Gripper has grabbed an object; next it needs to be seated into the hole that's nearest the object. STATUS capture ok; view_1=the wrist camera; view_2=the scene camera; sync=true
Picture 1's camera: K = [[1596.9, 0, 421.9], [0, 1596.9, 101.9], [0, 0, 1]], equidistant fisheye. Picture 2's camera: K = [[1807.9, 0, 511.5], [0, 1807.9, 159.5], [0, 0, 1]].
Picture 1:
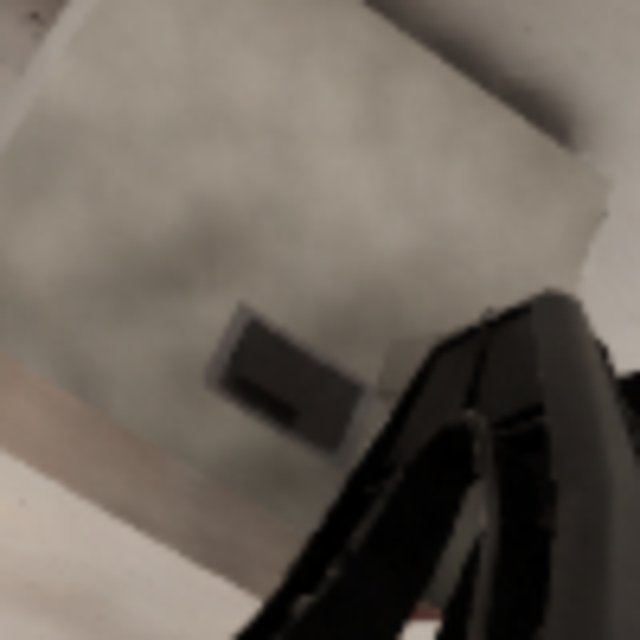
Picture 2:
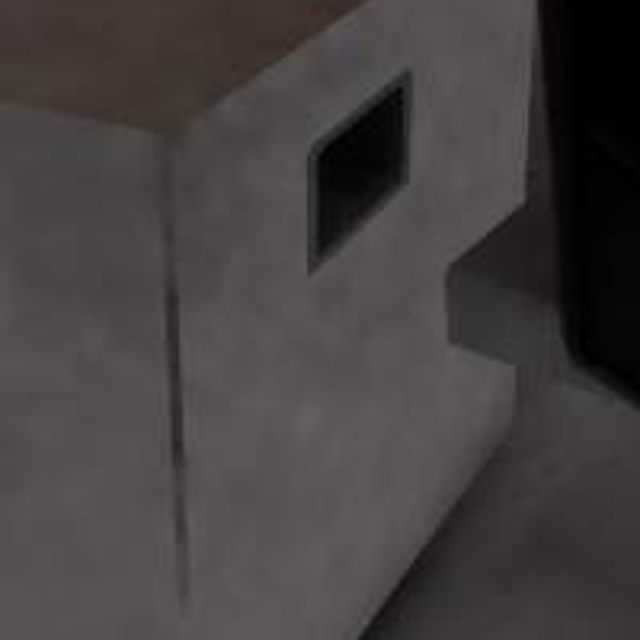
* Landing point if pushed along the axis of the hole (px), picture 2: (312, 223)
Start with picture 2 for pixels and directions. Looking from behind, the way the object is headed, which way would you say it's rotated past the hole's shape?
Counterclockwise.
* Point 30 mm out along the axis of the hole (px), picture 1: (440, 331)
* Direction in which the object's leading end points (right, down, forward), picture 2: [-0.85, -0.24, 0.47]
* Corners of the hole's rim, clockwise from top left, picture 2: (317, 152), (403, 82), (401, 179), (317, 257)
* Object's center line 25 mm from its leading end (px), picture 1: (611, 377)
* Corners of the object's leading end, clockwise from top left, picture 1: (391, 339), (480, 395), (464, 449), (372, 395)
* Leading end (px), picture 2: (495, 263)
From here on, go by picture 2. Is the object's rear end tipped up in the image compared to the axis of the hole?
No
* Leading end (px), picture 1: (428, 395)
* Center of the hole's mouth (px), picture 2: (362, 167)
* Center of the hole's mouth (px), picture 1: (292, 387)
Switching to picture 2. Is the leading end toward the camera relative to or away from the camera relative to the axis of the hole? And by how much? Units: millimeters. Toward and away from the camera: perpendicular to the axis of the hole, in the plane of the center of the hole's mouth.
Toward, 6.8 mm
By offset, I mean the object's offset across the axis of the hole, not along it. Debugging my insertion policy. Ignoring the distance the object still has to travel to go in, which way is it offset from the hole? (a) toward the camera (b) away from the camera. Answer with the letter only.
a
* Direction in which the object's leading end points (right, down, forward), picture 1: [-0.64, 0.20, 0.74]
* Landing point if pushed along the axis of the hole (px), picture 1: (359, 417)
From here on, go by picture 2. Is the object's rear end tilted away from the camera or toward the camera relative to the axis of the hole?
Toward
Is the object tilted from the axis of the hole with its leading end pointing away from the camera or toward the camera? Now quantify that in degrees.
Away, 10°
